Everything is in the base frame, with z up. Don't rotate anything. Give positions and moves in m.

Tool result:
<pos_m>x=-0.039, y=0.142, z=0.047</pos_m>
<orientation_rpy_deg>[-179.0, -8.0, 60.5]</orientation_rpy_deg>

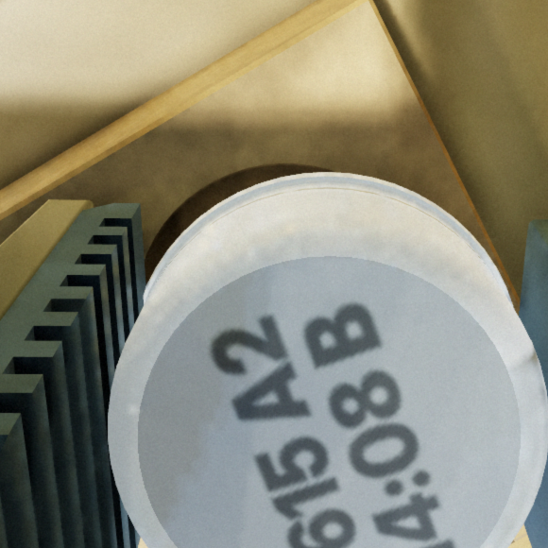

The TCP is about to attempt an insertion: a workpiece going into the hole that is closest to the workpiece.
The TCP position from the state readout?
x=-0.039, y=0.142, z=0.047

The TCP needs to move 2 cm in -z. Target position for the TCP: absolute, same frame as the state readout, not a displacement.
x=-0.039, y=0.142, z=0.027
